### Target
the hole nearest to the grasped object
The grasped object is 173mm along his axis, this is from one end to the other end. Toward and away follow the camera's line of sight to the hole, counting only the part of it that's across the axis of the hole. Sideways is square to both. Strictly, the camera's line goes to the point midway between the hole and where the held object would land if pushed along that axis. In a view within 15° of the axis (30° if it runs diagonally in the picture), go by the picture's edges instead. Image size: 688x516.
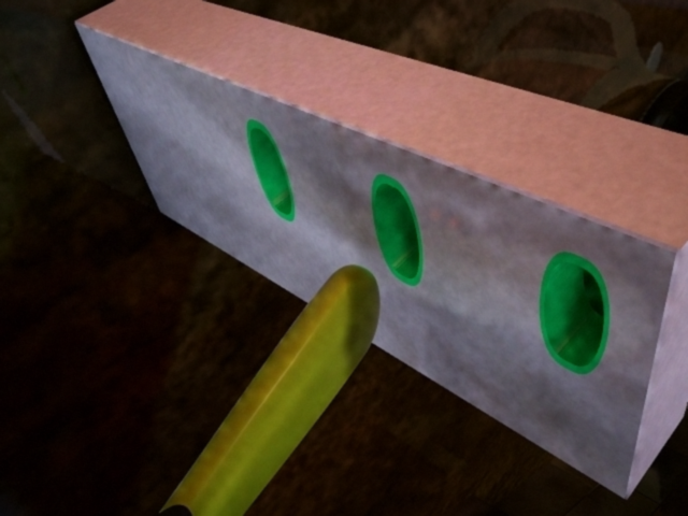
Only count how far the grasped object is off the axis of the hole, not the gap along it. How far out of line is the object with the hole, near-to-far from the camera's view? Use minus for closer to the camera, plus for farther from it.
+6.1 mm
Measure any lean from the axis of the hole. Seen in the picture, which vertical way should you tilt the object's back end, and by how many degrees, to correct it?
Up, 9°
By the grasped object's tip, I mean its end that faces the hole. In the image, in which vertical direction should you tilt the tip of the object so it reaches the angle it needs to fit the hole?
Down
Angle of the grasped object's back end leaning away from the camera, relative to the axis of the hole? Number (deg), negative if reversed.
-8
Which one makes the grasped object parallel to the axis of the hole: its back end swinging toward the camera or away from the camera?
away
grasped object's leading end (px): (372, 284)
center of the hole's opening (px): (397, 233)
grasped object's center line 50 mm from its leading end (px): (224, 481)
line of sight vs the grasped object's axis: 56°
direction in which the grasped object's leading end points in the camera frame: [0.52, -0.64, 0.57]
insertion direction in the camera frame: [0.68, -0.58, 0.45]
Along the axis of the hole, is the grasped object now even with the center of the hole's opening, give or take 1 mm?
no
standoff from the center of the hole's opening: 9.1 mm
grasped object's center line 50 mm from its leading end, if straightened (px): (183, 453)
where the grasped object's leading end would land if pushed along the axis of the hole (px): (400, 258)
